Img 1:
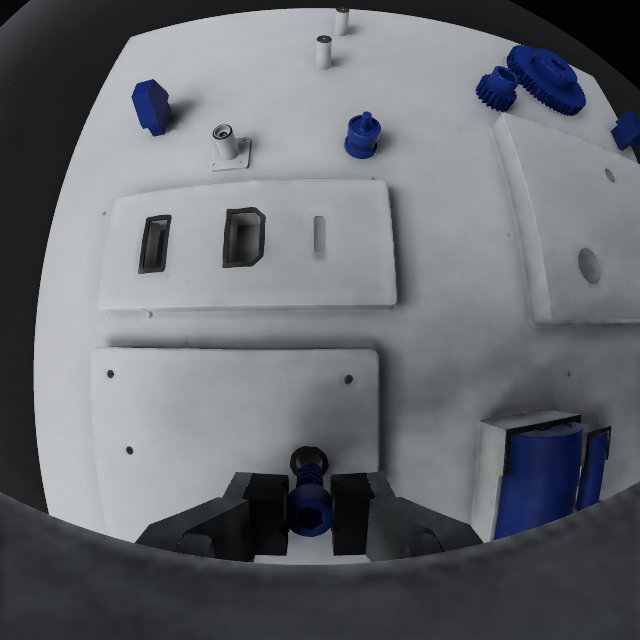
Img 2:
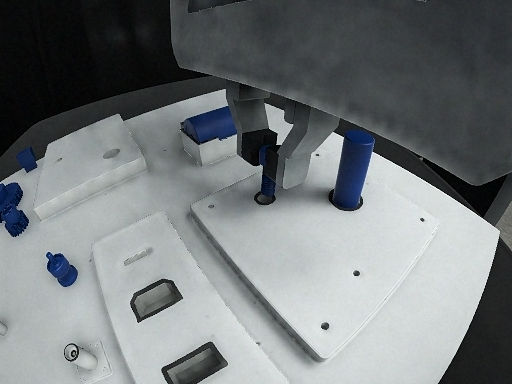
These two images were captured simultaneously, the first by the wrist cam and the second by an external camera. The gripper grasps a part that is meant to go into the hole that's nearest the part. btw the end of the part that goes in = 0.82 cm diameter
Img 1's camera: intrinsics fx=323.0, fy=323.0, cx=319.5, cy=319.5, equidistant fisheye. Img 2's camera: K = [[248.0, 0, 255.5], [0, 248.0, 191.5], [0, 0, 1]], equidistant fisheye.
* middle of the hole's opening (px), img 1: (309, 463)
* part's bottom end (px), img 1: (309, 472)
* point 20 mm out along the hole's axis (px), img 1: (307, 484)
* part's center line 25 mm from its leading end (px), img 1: (309, 511)
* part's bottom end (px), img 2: (267, 192)
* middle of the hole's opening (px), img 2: (264, 197)
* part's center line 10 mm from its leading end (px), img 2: (269, 178)
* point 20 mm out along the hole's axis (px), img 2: (264, 170)
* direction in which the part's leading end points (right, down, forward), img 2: [-0.05, 0.81, 0.58]
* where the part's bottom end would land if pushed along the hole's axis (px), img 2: (267, 195)
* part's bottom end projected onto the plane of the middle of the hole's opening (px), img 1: (310, 470)
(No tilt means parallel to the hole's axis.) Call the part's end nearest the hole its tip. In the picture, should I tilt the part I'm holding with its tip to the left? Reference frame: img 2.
No
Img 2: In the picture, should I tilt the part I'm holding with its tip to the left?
No
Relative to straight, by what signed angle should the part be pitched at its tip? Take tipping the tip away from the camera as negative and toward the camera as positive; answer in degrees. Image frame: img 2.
-5°
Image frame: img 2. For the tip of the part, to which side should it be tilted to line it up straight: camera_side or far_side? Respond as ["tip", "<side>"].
["tip", "far_side"]
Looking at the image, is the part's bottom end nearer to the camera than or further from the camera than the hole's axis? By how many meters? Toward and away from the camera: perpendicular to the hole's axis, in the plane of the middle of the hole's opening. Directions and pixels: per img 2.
further, 0.0017 m
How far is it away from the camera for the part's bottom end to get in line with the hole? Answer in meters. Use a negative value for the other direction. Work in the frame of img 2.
-0.0017
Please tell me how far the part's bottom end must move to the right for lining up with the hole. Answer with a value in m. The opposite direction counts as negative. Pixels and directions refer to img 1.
-0.0005
